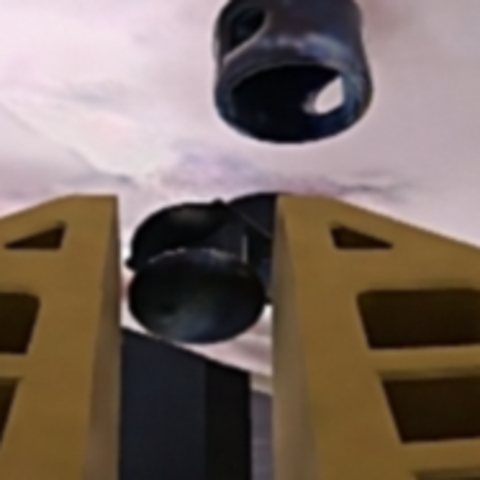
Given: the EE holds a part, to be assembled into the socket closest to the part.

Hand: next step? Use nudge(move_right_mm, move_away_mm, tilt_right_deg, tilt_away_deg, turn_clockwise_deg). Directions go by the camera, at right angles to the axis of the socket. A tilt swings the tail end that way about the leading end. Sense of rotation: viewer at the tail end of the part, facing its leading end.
nudge(9.9, -6.2, -1, 16, 0)
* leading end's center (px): [196, 247]
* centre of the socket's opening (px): [293, 103]
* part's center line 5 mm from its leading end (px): [196, 285]
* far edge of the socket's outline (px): [292, 139]
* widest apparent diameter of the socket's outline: 132 px
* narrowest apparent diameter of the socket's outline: 74 px
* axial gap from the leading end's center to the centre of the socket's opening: 13 mm
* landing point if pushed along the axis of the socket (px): [198, 138]
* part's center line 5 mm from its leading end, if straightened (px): [196, 292]
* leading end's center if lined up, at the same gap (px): [299, 216]
